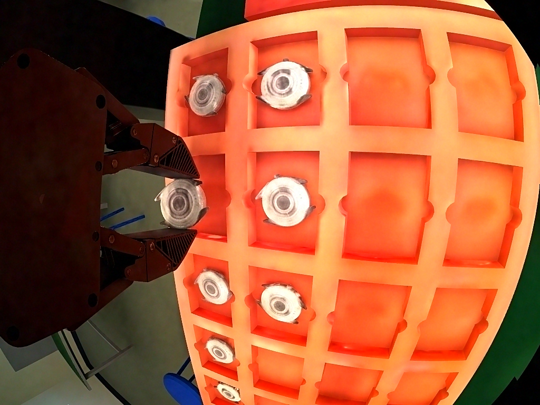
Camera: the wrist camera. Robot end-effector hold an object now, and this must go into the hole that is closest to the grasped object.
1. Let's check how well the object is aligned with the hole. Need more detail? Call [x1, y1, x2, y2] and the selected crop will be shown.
[130, 130, 300, 300]
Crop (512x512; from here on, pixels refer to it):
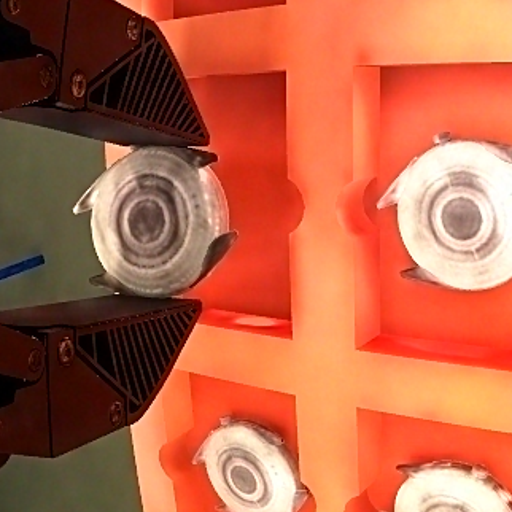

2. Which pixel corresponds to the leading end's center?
[164, 222]

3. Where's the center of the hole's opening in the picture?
[211, 204]

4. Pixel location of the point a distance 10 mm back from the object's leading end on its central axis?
[146, 221]

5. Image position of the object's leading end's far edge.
[105, 233]

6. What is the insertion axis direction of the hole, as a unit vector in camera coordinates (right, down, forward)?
[0.41, -0.17, 0.90]

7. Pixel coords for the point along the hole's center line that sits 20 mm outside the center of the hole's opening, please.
[168, 215]

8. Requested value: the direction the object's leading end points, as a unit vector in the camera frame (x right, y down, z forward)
[0.17, 0.03, 0.99]

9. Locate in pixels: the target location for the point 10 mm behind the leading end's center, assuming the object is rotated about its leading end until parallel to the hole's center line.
[139, 228]

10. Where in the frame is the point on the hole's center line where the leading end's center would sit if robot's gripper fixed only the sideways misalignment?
[149, 219]

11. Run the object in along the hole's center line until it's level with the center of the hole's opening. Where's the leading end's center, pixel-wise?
[226, 206]

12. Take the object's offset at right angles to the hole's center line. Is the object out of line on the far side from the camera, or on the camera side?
On the camera side, 6 mm.

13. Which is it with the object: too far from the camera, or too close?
Too close to the camera, 6 mm.

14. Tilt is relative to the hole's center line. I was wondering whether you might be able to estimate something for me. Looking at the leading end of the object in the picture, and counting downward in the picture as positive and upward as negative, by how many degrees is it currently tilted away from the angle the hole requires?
+8°

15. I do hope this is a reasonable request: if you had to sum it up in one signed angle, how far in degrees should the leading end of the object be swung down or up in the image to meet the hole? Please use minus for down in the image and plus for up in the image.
+8°

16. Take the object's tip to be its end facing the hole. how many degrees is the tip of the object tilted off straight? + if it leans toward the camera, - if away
-17°
